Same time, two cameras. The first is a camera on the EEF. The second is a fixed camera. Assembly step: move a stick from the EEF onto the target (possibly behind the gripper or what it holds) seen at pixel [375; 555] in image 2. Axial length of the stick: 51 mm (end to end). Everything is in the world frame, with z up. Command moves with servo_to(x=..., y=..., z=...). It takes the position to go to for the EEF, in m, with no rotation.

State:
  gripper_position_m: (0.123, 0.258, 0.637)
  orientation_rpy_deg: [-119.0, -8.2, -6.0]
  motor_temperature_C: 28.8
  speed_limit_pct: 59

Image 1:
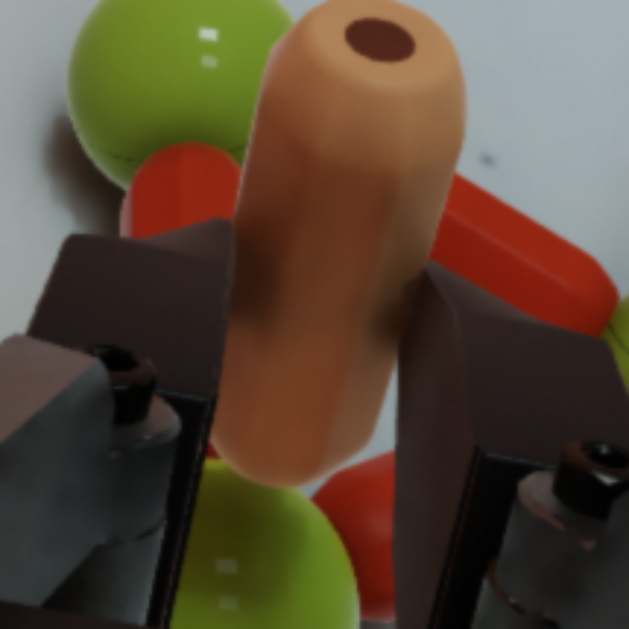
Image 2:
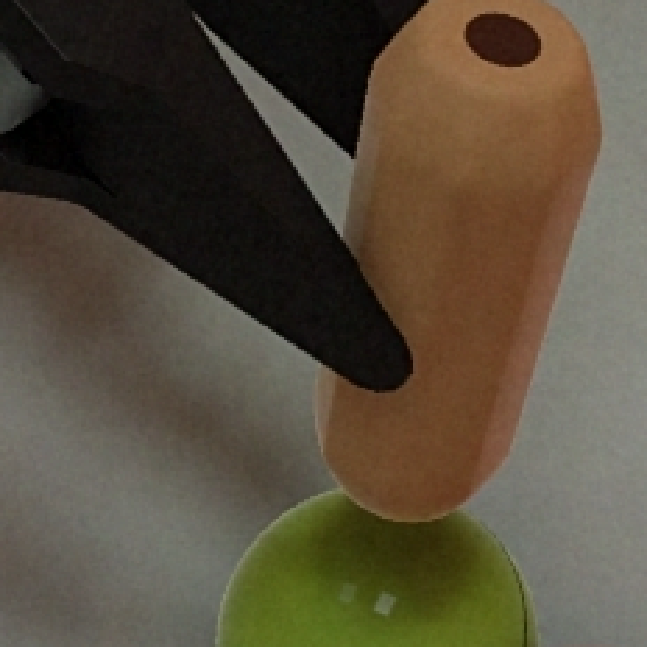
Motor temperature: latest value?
28.8 C
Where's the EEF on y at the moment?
0.258 m
